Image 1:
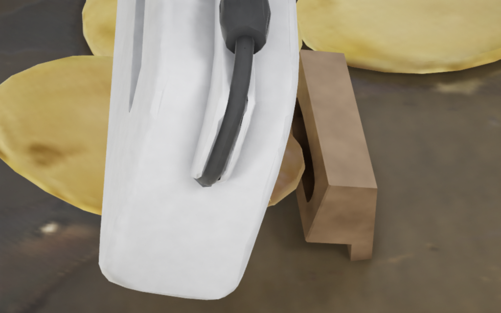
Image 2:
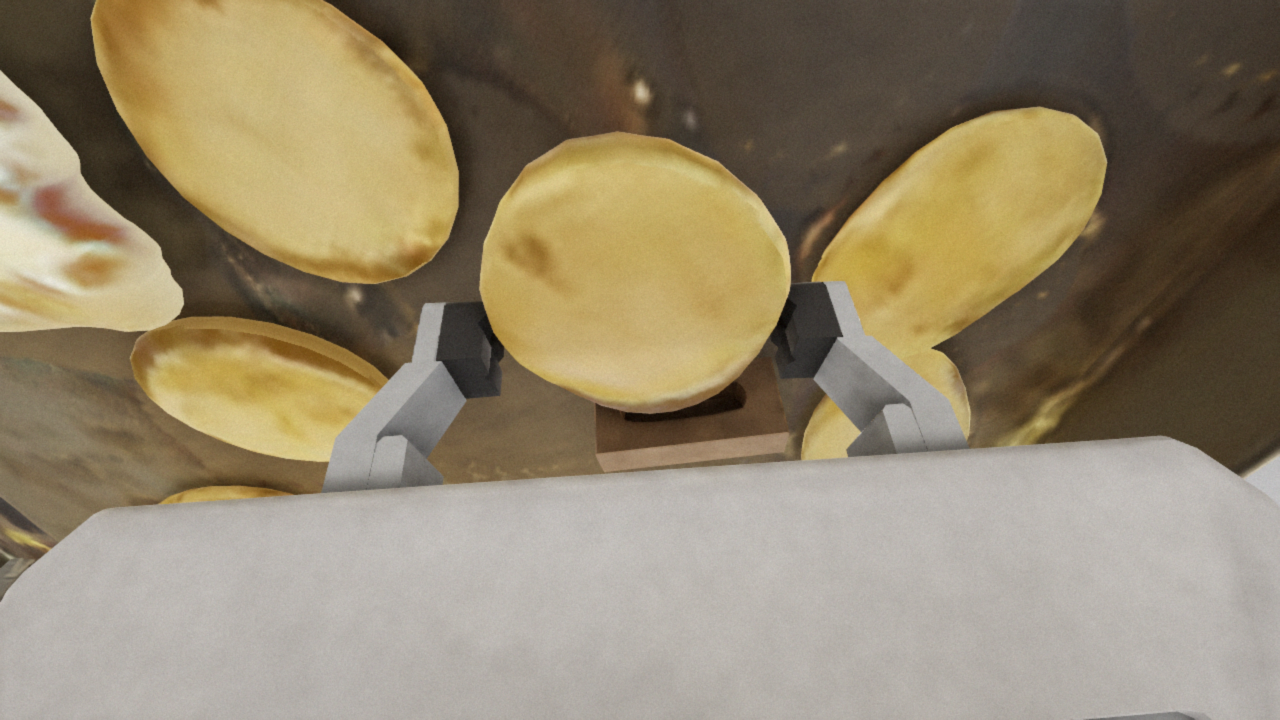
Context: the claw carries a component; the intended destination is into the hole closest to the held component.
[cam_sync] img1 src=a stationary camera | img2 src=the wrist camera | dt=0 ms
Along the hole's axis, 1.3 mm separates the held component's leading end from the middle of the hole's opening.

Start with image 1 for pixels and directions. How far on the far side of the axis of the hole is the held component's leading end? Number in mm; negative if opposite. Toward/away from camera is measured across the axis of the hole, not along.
-5.4
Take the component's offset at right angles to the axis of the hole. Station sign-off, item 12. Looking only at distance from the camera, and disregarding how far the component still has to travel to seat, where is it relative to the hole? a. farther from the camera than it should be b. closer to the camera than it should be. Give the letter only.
b
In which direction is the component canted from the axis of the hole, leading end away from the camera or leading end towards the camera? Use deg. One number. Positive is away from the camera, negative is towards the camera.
4
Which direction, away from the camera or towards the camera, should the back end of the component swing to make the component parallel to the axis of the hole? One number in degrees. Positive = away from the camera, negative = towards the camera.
4
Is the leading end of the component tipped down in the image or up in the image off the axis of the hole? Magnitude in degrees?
down, 4 degrees
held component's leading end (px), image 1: (302, 161)
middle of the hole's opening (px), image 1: (302, 147)
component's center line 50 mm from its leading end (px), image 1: (162, 140)
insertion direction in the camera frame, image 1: [0.96, 0.06, 0.26]
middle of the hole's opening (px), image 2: (682, 402)
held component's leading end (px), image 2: (661, 404)
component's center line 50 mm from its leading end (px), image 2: (646, 334)
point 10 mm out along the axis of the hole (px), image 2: (680, 388)
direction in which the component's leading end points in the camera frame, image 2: [0.11, 0.43, 0.90]
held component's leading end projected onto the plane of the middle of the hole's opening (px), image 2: (661, 406)
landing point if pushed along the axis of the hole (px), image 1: (306, 161)
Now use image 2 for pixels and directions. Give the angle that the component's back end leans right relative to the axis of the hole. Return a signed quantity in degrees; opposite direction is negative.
0
